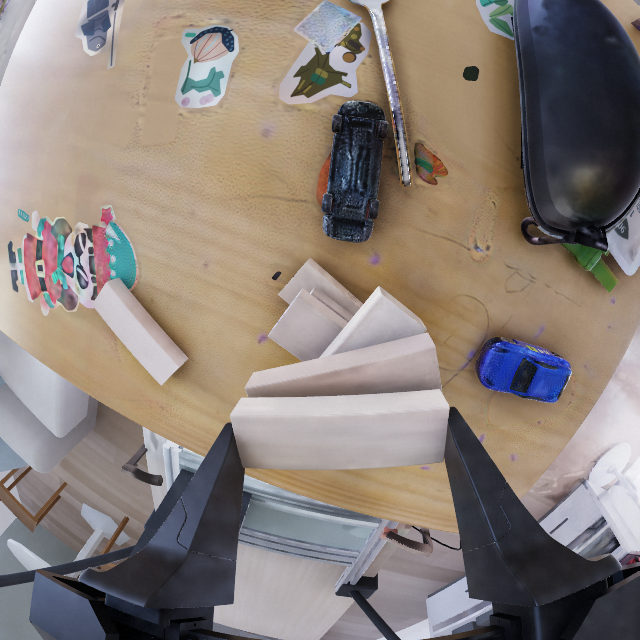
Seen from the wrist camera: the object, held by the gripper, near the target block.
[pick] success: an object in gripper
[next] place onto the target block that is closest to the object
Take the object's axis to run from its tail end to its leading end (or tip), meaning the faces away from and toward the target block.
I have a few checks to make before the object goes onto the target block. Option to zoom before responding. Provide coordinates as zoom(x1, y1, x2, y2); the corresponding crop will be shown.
zoom(140, 180, 500, 540)
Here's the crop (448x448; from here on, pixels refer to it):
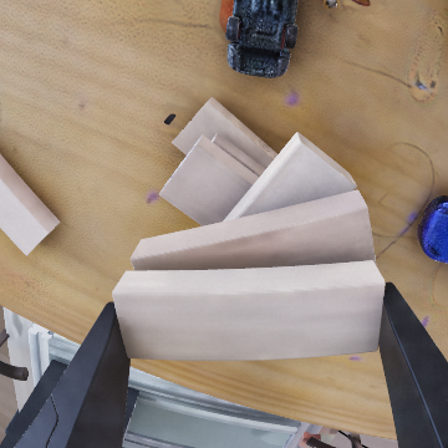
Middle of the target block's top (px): (253, 269)
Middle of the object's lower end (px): (250, 302)
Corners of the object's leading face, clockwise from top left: (126, 269), (372, 258), (367, 326), (139, 333)
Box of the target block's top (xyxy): [128, 204, 378, 319]
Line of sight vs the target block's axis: 32°
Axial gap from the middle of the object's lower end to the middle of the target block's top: 5.1 mm
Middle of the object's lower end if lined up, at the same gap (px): (252, 278)
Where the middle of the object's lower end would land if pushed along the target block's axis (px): (250, 292)

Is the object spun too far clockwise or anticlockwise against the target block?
clockwise

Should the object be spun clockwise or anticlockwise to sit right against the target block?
anticlockwise

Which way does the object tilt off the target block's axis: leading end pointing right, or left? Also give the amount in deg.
1° left

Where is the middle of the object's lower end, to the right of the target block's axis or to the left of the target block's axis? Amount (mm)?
0.3 mm left

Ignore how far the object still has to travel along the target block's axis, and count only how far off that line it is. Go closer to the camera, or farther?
Closer.

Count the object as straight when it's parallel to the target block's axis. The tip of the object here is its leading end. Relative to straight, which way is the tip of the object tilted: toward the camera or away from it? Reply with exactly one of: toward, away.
away

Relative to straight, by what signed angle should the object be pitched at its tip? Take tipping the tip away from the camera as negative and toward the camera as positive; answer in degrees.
+4°
